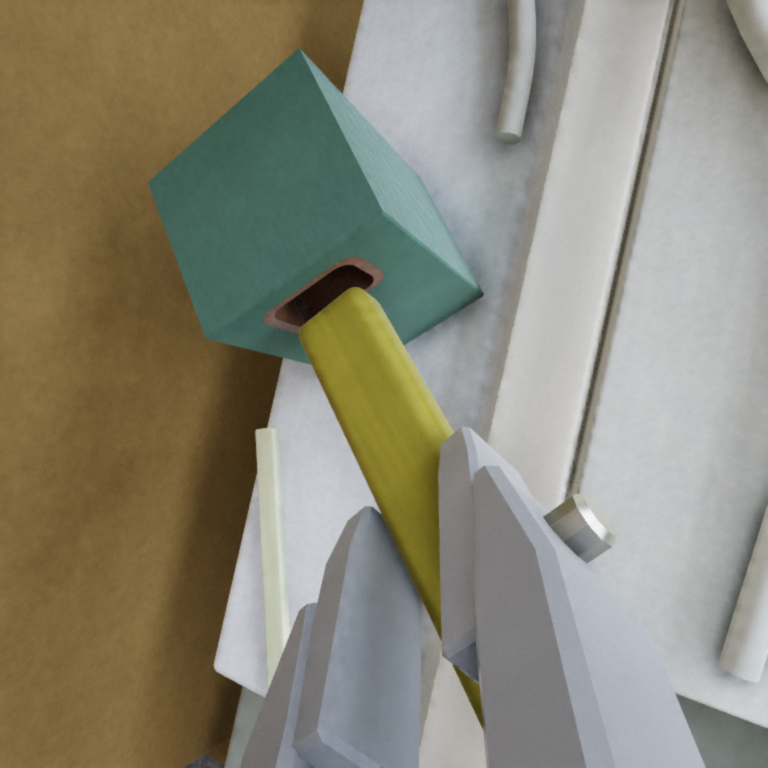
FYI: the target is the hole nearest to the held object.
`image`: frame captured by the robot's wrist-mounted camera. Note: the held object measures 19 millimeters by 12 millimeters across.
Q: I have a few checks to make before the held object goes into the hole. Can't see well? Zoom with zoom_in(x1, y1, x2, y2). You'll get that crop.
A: zoom_in(230, 60, 680, 510)
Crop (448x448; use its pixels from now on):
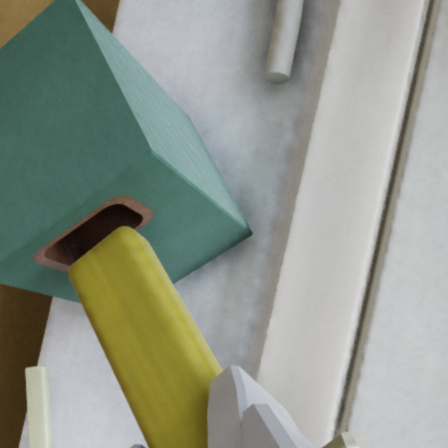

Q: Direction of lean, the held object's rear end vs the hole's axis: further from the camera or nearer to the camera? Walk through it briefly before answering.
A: If it were straight, the held object would be seen about 65° from end-on
It's seen about 54° from end-on
Its rear end leans 65 - 54 = 11° nearer to the camera, so its leading end points further from the camera
Answer: Nearer

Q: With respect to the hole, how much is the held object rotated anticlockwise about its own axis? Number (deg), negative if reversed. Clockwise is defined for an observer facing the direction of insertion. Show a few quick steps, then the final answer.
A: Across its leading end, its midline runs from (75, 275) to (134, 228)
Matched to the hole, that would run from (76, 275) to (134, 227)
So it's rolled about 2° clockwise
Answer: -2

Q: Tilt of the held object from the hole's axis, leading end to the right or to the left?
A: Left

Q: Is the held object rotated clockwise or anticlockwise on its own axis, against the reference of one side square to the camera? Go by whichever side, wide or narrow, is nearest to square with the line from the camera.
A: Anticlockwise
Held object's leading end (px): (104, 252)
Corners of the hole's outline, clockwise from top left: (37, 255), (115, 200), (148, 219), (76, 268)
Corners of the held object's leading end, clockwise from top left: (61, 267), (122, 218), (146, 237), (89, 282)
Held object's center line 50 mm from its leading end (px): (201, 437)
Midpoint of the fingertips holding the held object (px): (198, 434)
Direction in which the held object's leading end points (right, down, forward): [-0.41, -0.78, 0.48]
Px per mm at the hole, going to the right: 4.2
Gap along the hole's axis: 4.8 mm
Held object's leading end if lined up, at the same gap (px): (102, 253)
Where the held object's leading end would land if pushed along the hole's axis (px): (97, 235)
